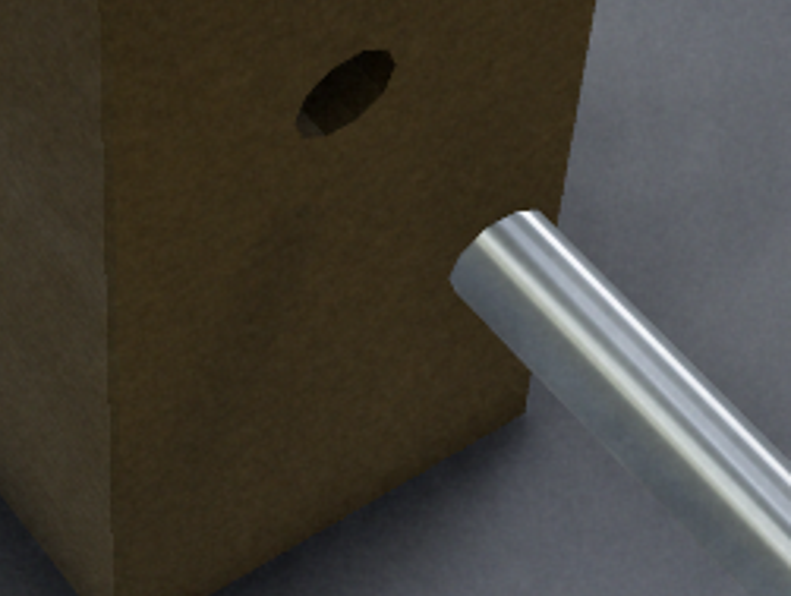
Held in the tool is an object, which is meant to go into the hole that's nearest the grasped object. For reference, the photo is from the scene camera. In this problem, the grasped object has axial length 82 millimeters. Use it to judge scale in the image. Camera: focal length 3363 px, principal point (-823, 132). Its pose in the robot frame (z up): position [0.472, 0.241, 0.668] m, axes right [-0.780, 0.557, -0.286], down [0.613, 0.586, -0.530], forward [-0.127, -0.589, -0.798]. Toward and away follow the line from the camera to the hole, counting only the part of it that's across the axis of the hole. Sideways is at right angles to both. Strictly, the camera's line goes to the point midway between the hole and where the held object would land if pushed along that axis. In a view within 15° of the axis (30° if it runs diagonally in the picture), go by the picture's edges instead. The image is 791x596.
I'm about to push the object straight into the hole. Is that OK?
Yes. It's lined up and straight, so guide it straight in.

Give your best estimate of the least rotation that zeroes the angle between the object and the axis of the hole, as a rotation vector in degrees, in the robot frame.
[-1, 0, 0]

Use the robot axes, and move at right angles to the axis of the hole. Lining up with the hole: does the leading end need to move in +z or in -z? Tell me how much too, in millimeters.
0 mm

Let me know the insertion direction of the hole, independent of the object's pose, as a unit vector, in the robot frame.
[-0.16, -0.99, 0.00]

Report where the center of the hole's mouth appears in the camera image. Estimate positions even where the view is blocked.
(345, 94)

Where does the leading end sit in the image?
(496, 251)

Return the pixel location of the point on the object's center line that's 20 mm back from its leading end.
(777, 538)

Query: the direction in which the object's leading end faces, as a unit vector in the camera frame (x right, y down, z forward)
[-0.43, -0.66, 0.62]

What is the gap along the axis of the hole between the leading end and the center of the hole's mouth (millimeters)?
12 mm

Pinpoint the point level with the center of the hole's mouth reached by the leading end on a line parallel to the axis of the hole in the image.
(348, 95)

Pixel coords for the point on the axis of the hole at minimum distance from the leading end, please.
(492, 249)

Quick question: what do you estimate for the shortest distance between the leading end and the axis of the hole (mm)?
0 mm
